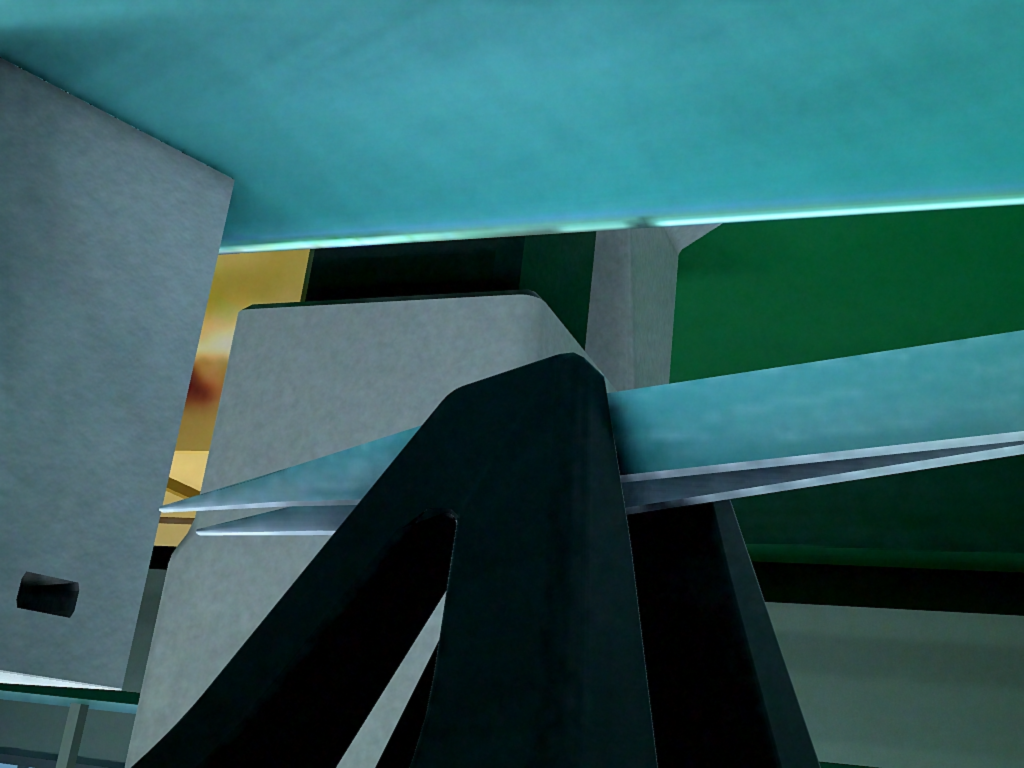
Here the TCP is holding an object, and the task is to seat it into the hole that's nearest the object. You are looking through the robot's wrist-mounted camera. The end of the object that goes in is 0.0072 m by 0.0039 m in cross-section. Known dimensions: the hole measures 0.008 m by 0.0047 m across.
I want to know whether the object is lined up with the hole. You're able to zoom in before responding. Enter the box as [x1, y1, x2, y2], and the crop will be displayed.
[0, 318, 450, 768]
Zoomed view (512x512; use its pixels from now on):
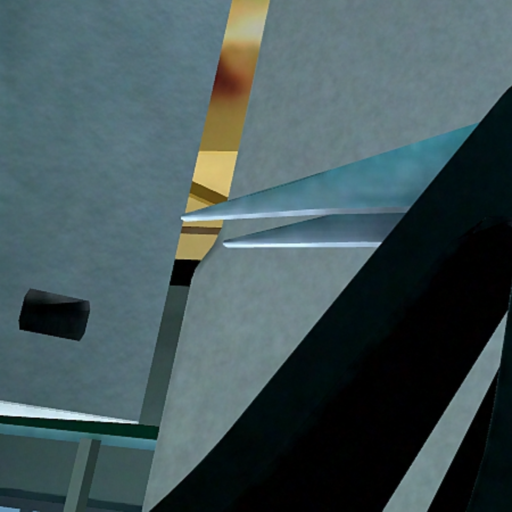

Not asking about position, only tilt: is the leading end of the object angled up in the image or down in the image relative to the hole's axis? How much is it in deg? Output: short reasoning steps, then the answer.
Leading end at (205, 230)
20 mm back along its center line: (325, 212)
If it were straight, that would be at (326, 215)
The difference has a component of 2.9 px up in the image
At about 11.43 px/mm, that's 2.9 / 11.43 = 0.3 mm
Its back end leans asin(0.3 / 20) = 1° that way, so its leading end points down in the image
Answer: down, 1 degree

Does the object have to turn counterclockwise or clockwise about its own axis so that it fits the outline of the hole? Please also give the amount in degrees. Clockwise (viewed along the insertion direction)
counterclockwise, 16 degrees

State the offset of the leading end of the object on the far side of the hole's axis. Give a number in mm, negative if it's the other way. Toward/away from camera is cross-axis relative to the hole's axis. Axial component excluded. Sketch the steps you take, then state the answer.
Leading end at (205, 230), hole at (55, 315)
Gap along the axis ≈ 34.1 mm
Pushed straight in, it lands at (49, 251)
Its miss has a component of 3.3 px toward the camera
Scale that way ≈ 8.52 px/mm
Offset = 3.3 / 8.52 = 0.4 mm
Answer: -0.4

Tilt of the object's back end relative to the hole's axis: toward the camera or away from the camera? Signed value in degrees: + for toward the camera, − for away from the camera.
0

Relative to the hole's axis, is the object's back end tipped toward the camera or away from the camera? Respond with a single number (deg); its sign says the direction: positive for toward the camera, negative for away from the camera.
0

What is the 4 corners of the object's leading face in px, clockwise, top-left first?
(182, 211), (231, 242), (228, 249), (179, 219)

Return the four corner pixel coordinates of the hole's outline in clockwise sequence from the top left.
(26, 287), (92, 301), (82, 341), (16, 329)

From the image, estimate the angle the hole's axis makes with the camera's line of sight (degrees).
25 degrees

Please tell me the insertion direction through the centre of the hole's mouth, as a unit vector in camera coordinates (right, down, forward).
[-0.73, 0.15, 0.67]

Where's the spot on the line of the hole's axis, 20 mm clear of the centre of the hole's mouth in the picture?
(141, 310)

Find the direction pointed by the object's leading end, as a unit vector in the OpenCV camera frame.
[-0.72, 0.16, 0.67]
